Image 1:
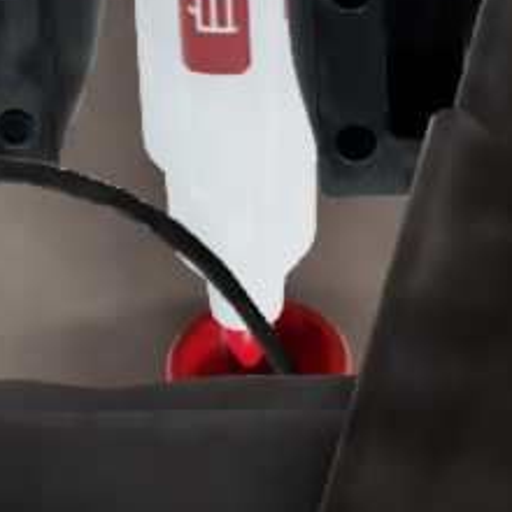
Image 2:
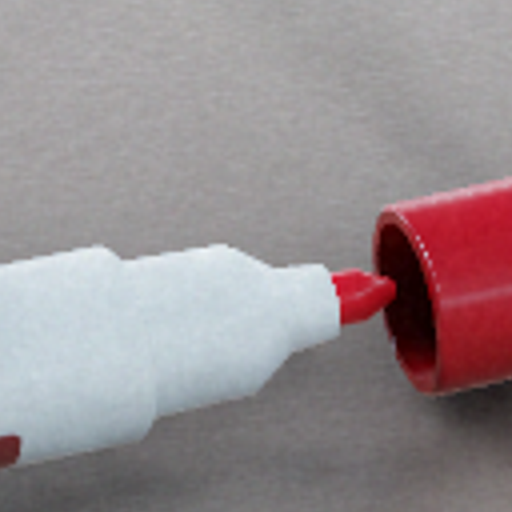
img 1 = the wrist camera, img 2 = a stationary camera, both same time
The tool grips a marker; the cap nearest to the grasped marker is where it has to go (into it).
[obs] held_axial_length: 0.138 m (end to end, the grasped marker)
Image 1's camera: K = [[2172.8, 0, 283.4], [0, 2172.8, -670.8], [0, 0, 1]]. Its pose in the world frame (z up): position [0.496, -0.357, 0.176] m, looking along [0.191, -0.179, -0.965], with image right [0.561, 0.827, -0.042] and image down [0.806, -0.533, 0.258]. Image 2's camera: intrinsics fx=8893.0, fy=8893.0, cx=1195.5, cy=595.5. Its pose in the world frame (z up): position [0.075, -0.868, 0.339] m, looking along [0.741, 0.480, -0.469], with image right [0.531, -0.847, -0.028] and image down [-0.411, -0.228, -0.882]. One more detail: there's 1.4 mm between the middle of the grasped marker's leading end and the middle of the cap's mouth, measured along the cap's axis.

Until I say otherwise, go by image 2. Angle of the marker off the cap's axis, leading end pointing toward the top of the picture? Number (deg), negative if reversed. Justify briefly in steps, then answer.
Leading end at (392, 288)
30 mm back along its center line: (55, 356)
If it were straight, that would be at (55, 365)
The difference has a component of 8.1 px toward the top of the picture
At about 12.03 px/mm, that's 8.1 / 12.03 = 0.7 mm
Its back end leans asin(0.7 / 30) = 1° that way, so its leading end points toward the bottom of the picture
=> -1
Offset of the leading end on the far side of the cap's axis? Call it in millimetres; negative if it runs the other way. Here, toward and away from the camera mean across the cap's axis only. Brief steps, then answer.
Image 2: leading end at (392, 288), cap at (406, 302)
Image 1: leading end at (249, 359), cap at (258, 357)
Let g be the gap along the axis, d the offset away from image 2's camera, and s the offset downward in image 2
s ≈ -1.4 mm
In image 2 it looks 0.9 mm out along the axis: 0.96 g + 0.29 d = 0.9
In image 1 it looks -0.8 mm across the axis (right is positive): 0.92 d - 0.38 s = -0.8
Solving: g = 1.4 mm, d = -1.4 mm
=> -1.4
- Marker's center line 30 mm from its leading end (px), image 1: (235, 74)
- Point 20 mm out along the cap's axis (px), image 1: (251, 168)
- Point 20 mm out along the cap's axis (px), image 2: (183, 352)
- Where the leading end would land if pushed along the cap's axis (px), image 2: (408, 285)
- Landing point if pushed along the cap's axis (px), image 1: (250, 372)
